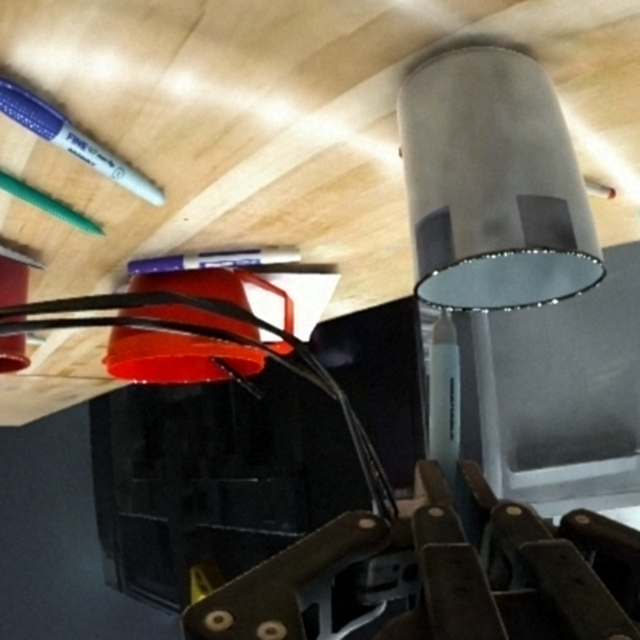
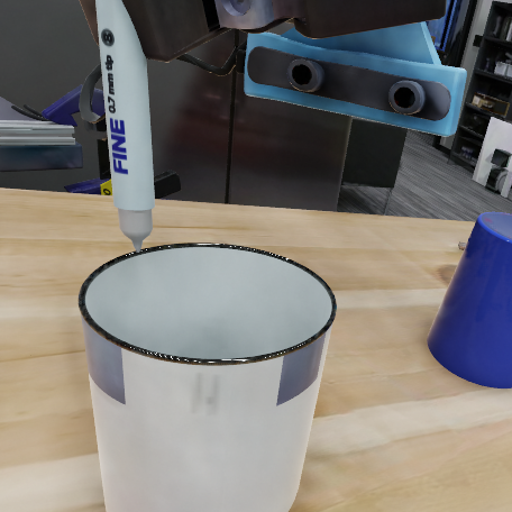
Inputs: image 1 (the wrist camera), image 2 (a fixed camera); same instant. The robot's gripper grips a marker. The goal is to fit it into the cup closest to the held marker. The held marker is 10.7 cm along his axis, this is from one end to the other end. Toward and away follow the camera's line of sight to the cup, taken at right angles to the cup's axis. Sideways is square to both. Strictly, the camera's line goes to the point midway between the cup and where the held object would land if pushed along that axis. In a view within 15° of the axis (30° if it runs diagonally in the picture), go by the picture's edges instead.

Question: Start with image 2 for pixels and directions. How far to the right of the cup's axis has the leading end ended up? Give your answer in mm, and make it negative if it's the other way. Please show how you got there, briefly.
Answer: Leading end at (138, 252), cup at (220, 292)
Gap along the axis ≈ 6.7 mm
Pushed straight in, it lands at (138, 271)
Its miss has a component of 82.2 px to the left
Scale that way ≈ 3.56 px/mm
Offset = 82.2 / 3.56 = 23.1 mm
=> -23.1
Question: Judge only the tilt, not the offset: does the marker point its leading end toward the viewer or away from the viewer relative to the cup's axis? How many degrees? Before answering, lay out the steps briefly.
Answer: Leading end at (138, 252)
50 mm back along its center line: (124, 76)
If it were straight, that would be at (133, 80)
The difference has a component of 3.0 px away from the viewer
At about 0.69 px/mm, that's 3.0 / 0.69 = 4.3 mm
Its back end leans asin(4.3 / 50) = 5° that way, so its leading end points toward the viewer
=> toward, 5°
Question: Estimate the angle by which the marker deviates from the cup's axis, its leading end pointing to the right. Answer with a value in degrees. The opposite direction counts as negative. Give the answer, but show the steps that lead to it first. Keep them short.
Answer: Leading end at (138, 252)
50 mm back along its center line: (124, 76)
If it were straight, that would be at (133, 80)
The difference has a component of 10.0 px to the left
At about 4.52 px/mm, that's 10.0 / 4.52 = 2.2 mm
Its back end leans asin(2.2 / 50) = 3° that way, so its leading end points to the right
=> 3
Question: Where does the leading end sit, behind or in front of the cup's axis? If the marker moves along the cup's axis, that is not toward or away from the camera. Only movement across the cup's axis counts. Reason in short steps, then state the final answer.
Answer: Image 2: leading end at (138, 252), cup at (220, 292)
Image 1: leading end at (443, 308), cup at (510, 286)
Let g be the gap along the axis, d the offset away from image 2's camera, and s the offset to the right in image 2
s ≈ -23.1 mm
In image 2 it looks 11.0 mm out along the axis: 0.87 g + 0.5 d + 0.04 s = 11.0
In image 1 it looks 5.0 mm out along the axis: 0.96 g - 0.28 d - 0.08 s = 5.0
Solving: g = 6.8 mm, d = 12.0 mm
=> behind
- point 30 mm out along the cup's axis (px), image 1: (520, 365)
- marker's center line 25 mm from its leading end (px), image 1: (444, 374)
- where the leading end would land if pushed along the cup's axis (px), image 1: (441, 291)
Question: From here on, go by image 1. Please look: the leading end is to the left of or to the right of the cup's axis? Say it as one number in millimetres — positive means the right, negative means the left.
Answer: -26.0
